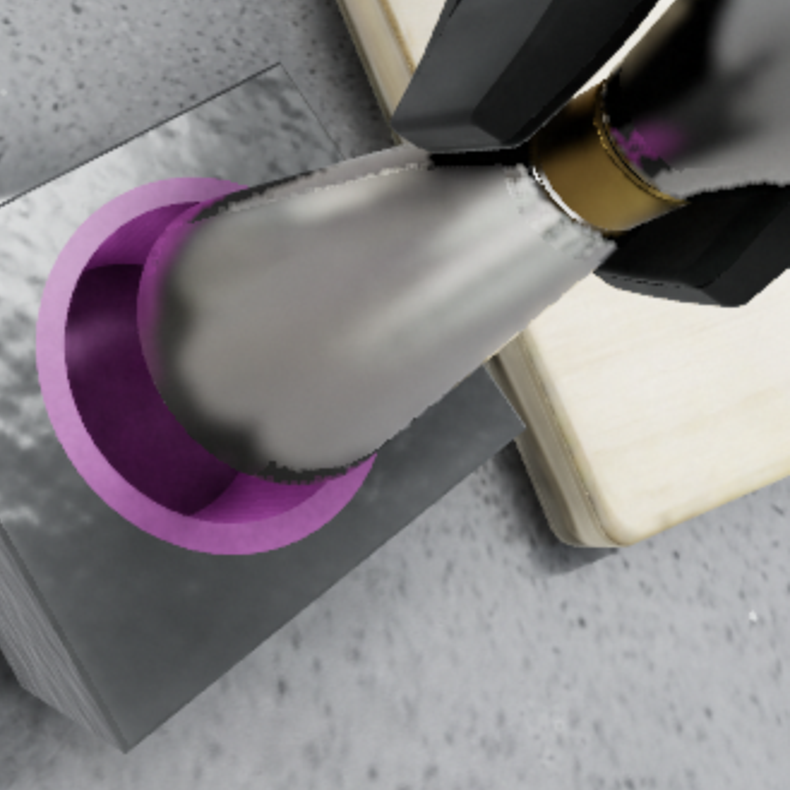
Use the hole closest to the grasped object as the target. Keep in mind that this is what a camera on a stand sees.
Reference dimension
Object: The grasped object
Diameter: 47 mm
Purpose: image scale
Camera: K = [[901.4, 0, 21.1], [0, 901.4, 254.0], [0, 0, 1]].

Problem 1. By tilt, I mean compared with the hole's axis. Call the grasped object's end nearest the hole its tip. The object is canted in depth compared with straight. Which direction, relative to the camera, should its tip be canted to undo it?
Away from the camera
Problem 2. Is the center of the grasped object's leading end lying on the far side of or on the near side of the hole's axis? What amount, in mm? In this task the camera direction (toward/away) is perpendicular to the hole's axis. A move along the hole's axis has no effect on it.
far side, 7.2 mm
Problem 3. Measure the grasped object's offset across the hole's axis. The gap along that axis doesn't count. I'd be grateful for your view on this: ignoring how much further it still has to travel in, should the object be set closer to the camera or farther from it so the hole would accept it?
closer
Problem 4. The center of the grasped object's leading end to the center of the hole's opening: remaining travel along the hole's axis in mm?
6.0 mm
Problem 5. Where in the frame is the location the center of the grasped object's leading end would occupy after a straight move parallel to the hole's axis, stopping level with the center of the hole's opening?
x=256, y=339
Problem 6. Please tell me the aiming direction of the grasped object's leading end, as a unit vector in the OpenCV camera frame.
[-0.29, 0.35, 0.89]
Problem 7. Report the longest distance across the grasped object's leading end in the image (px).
308 px
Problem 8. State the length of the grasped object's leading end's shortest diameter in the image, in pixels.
246 px
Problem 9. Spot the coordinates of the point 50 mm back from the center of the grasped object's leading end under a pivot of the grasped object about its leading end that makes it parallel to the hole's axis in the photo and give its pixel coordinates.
x=512, y=230
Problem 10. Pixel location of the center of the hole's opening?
x=219, y=354
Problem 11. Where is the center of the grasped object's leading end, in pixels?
x=275, y=331
